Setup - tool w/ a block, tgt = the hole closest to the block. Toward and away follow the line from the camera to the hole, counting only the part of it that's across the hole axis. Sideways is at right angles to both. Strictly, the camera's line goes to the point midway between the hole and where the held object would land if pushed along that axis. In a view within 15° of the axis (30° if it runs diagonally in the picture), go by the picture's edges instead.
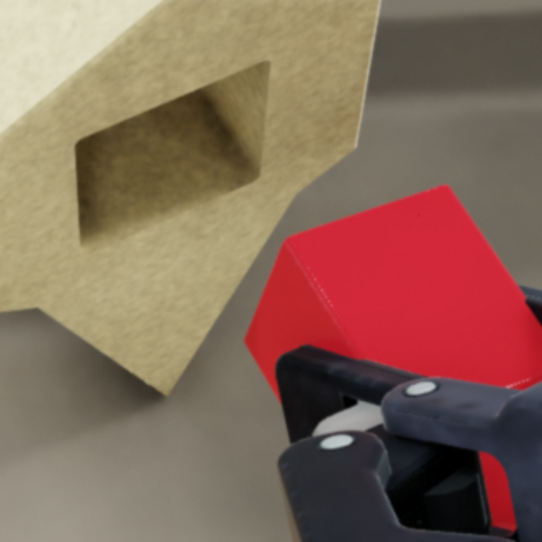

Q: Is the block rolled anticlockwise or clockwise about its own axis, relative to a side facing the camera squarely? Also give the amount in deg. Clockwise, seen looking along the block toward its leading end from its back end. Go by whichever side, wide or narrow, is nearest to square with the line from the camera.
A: 31° clockwise

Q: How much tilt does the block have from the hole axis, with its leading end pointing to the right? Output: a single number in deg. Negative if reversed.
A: 1

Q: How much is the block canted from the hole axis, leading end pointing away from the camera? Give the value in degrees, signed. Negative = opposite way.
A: -1

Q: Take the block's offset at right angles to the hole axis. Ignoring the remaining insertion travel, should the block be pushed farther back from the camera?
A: No.

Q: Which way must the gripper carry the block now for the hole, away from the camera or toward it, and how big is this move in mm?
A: Toward the camera, 14 mm.

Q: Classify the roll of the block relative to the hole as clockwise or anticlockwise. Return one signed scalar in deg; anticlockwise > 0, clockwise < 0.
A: -10

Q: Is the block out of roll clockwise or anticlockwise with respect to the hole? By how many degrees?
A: 10° clockwise

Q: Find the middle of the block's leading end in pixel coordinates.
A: [343, 264]

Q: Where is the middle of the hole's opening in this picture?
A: [172, 161]

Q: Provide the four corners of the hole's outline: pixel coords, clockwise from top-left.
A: [74, 141], [271, 57], [259, 179], [80, 257]

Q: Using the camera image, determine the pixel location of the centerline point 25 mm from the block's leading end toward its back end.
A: [420, 384]

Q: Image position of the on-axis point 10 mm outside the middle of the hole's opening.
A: [200, 205]

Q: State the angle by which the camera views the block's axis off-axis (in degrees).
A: 67

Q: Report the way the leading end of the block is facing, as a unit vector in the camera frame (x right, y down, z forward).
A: [-0.43, -0.78, 0.45]

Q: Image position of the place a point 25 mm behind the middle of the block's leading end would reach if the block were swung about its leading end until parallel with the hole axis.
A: [422, 382]

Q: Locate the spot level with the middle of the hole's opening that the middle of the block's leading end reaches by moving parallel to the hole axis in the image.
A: [265, 146]
